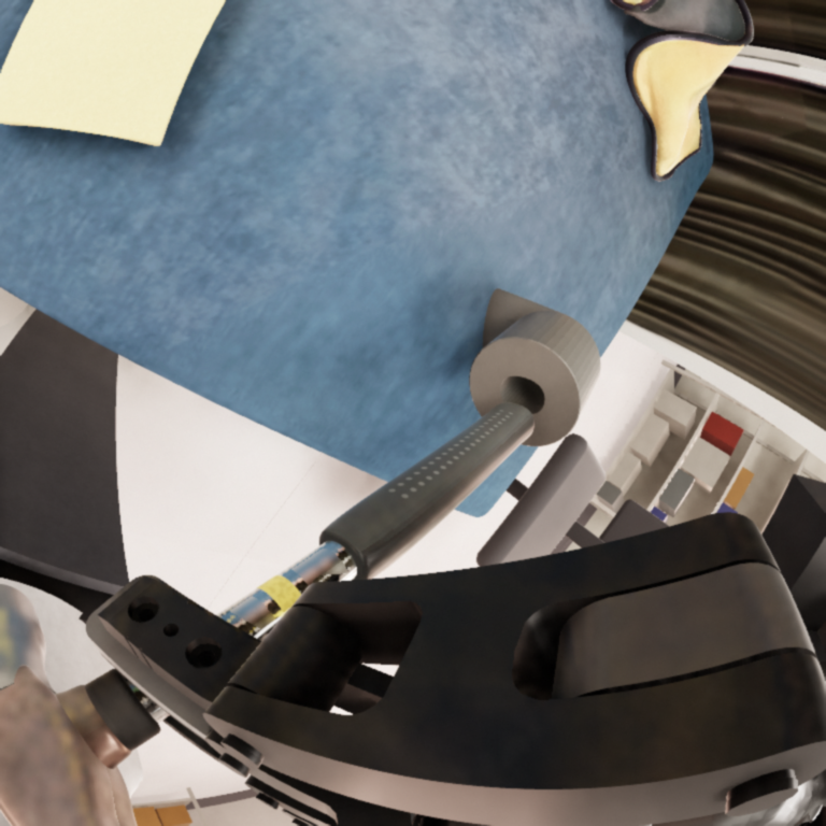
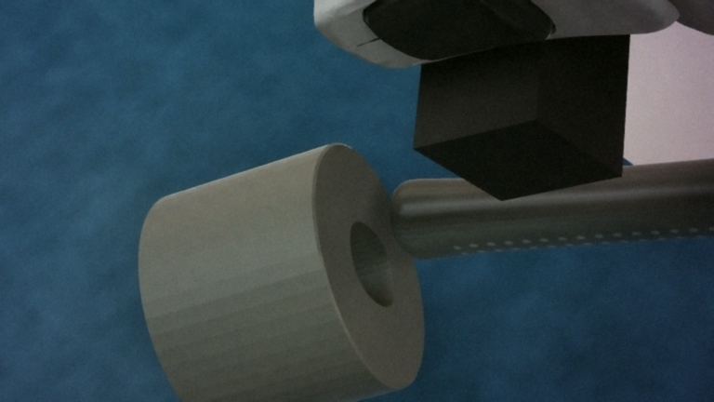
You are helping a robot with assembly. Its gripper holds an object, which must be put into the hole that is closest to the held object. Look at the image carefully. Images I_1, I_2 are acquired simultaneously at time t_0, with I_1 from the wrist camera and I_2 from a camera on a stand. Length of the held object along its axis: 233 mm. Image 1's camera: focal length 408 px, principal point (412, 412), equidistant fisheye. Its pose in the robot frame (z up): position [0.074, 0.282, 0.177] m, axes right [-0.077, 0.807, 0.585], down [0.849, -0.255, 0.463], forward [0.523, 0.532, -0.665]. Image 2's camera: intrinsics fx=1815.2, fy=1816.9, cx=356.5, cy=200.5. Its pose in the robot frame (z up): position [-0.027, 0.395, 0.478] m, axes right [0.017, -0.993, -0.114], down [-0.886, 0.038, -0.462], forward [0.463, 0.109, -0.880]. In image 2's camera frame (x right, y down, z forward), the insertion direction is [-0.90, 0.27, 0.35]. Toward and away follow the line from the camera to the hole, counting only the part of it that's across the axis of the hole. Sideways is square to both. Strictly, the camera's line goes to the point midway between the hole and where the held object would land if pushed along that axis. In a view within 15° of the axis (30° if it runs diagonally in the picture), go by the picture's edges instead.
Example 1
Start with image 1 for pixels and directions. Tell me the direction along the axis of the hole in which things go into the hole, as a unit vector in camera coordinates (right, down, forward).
[0.57, -0.47, 0.67]
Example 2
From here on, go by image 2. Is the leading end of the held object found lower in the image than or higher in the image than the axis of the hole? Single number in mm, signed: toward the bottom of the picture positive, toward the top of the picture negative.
-8.0
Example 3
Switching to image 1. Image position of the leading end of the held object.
(514, 419)
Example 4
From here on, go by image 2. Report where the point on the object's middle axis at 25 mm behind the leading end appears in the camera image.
(498, 214)
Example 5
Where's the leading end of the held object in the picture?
(407, 221)
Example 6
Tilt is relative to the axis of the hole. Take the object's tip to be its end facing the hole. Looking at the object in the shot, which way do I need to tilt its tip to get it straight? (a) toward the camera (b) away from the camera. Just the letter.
a
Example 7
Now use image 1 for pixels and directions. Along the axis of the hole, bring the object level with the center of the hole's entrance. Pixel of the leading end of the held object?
(522, 409)
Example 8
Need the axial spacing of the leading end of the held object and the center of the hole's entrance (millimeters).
11.3
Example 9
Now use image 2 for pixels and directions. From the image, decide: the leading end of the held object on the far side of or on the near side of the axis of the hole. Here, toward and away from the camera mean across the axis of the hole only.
Far side
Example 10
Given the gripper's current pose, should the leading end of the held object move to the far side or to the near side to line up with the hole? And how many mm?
2.4 mm to the near side
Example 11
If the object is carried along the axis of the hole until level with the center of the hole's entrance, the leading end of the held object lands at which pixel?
(366, 233)
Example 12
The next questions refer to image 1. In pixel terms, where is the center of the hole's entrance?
(522, 395)
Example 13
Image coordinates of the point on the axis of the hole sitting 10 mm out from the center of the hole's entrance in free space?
(514, 404)
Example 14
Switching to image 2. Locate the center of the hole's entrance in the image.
(372, 264)
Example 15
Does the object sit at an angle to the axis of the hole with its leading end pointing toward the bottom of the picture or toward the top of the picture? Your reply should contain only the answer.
Up
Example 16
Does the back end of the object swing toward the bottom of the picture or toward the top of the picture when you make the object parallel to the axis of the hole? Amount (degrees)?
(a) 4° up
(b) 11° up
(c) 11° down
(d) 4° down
b
